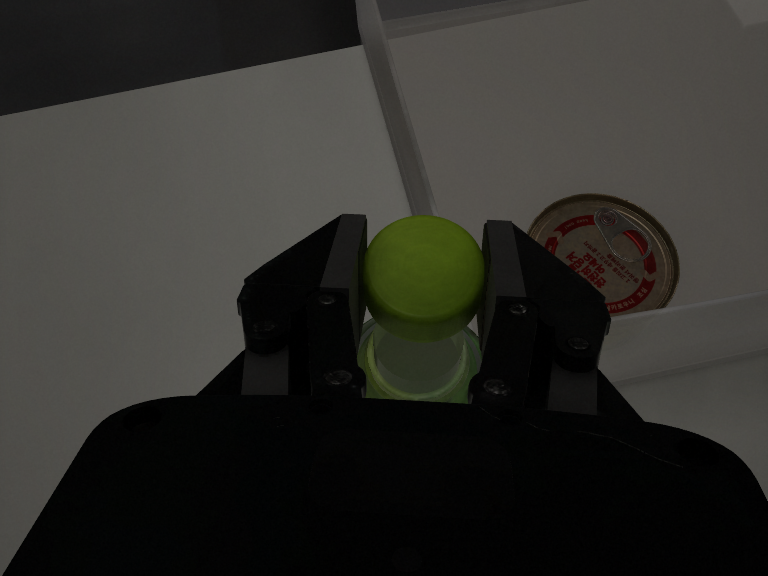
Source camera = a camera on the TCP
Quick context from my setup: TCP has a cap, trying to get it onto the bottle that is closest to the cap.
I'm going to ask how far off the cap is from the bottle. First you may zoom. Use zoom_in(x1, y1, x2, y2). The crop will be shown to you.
zoom_in(300, 210, 550, 460)
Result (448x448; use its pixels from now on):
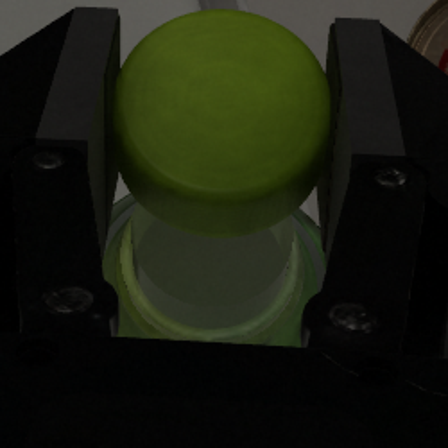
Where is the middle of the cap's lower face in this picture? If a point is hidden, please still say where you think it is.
(219, 138)
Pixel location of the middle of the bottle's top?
(212, 229)
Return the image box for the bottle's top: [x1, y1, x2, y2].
[130, 155, 294, 307]
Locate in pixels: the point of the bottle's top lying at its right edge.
(294, 236)
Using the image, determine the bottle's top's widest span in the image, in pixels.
163 px
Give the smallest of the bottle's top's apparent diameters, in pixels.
151 px
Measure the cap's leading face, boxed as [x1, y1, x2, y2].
[113, 46, 326, 238]
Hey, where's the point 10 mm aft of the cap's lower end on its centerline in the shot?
(221, 106)
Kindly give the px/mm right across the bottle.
6.4
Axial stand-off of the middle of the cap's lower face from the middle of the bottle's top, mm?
25 mm
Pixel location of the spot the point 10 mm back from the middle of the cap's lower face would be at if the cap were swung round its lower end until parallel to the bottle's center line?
(222, 105)
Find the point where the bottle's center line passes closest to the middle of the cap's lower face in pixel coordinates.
(217, 161)
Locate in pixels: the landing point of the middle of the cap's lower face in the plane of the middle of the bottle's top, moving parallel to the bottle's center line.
(214, 209)
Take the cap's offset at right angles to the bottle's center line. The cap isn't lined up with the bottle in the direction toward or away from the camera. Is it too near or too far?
Too far
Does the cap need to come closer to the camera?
Yes.
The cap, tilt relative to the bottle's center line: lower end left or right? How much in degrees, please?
right, 1 deg
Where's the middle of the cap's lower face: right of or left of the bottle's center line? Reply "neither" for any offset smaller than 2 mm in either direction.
neither
